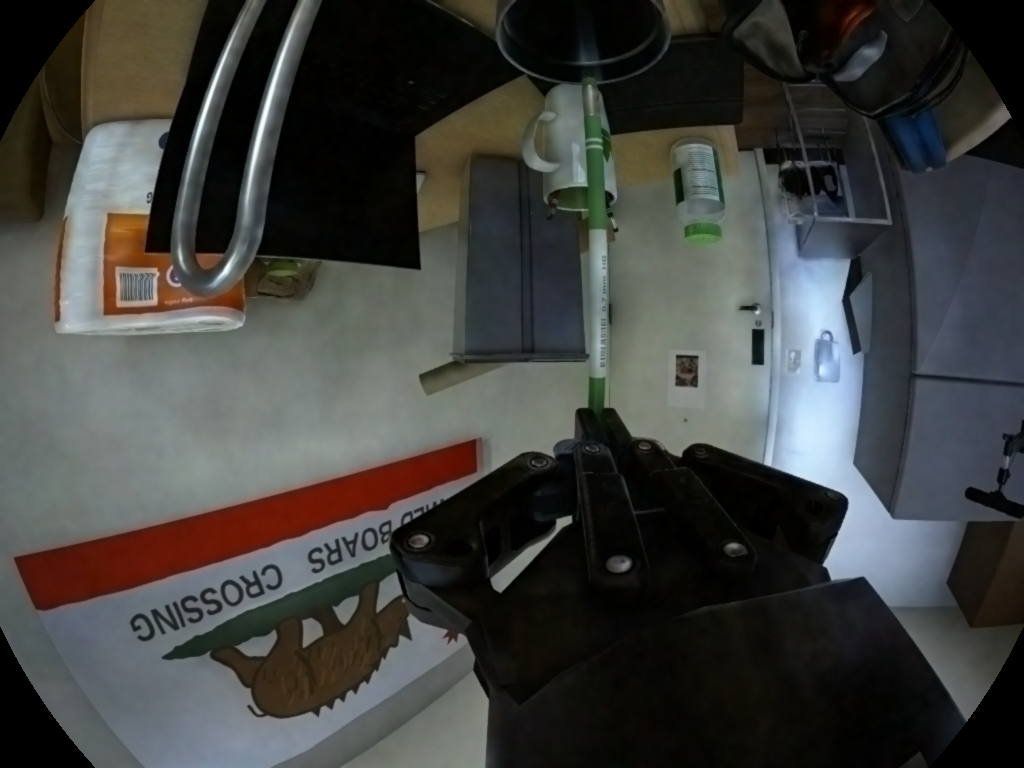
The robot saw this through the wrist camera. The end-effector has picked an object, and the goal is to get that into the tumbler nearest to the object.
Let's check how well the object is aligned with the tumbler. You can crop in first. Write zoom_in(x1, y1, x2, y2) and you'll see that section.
zoom_in(420, 0, 740, 320)
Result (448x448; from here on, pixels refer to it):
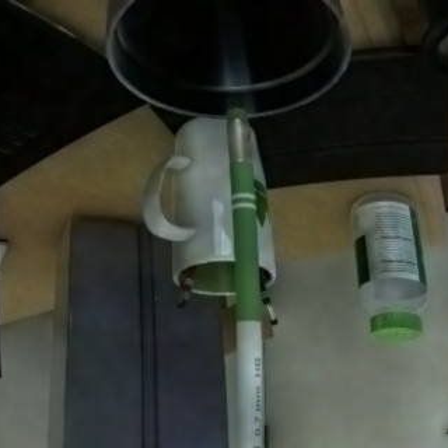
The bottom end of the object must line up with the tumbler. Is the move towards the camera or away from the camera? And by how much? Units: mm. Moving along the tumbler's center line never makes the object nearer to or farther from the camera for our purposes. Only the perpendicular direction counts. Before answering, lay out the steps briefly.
Leading end at (236, 111), tumbler at (229, 53)
Gap along the axis ≈ 28.0 mm
Pushed straight in, it lands at (229, 50)
Its miss has a component of 3.0 px towards the camera
Scale that way ≈ 1.94 px/mm
Offset = 3.0 / 1.94 = 1.5 mm
=> away, 1.5 mm
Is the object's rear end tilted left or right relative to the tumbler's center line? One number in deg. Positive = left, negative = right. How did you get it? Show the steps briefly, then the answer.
Leading end at (236, 111)
50 mm back along its center line: (246, 261)
If it were straight, that would be at (248, 251)
The difference has a component of 2.7 px left
At about 3.59 px/mm, that's 2.7 / 3.59 = 0.8 mm
Its rear end leans asin(0.8 / 50) = 1° that way, so its leading end points right
=> 1
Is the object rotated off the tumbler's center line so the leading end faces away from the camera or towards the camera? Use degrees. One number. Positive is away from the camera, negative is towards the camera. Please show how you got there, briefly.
If it were straight, the object would be seen about 52° from end-on
It's seen about 61° from end-on
Its rear end leans 61 - 52 = 9° away from the camera, so its leading end points towards the camera
=> -9
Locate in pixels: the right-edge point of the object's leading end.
(247, 110)
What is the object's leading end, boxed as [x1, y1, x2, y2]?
[226, 106, 247, 115]
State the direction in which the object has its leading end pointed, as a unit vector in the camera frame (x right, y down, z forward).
[-0.03, -0.96, -0.27]
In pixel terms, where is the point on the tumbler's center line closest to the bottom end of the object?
(236, 113)
